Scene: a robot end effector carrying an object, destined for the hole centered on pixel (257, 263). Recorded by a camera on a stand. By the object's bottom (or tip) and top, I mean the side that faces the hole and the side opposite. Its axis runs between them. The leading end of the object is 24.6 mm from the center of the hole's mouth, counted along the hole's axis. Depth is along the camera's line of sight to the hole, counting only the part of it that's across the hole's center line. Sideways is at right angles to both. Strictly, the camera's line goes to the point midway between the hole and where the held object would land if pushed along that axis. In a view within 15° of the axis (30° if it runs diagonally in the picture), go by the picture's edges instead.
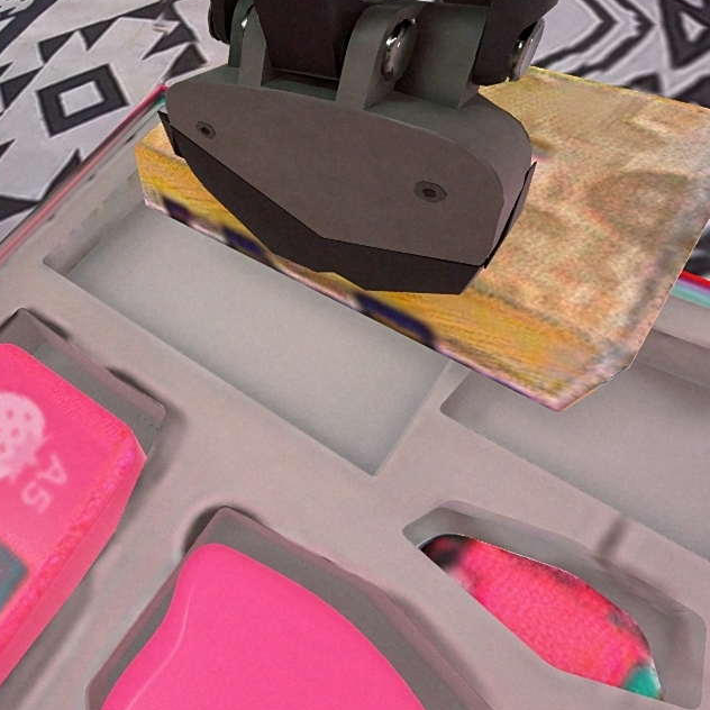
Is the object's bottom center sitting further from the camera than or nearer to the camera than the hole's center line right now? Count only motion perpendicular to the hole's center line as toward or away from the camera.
further

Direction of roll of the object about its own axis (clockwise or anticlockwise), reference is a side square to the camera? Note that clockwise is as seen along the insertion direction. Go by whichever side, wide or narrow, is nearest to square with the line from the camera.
clockwise

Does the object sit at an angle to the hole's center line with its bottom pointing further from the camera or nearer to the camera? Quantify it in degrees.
nearer, 1°

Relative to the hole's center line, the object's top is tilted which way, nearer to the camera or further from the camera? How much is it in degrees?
further, 1°

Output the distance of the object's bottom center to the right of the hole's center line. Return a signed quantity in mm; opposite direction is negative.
34.2

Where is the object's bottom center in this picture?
[390, 198]

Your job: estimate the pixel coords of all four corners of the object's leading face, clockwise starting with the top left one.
[276, 67], [685, 190], [590, 429], [144, 204]

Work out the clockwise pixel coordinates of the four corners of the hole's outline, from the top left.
[173, 125], [515, 264], [394, 492], [39, 262]

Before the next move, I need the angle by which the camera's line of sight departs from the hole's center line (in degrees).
34°

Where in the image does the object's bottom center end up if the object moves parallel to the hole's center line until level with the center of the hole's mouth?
[371, 248]
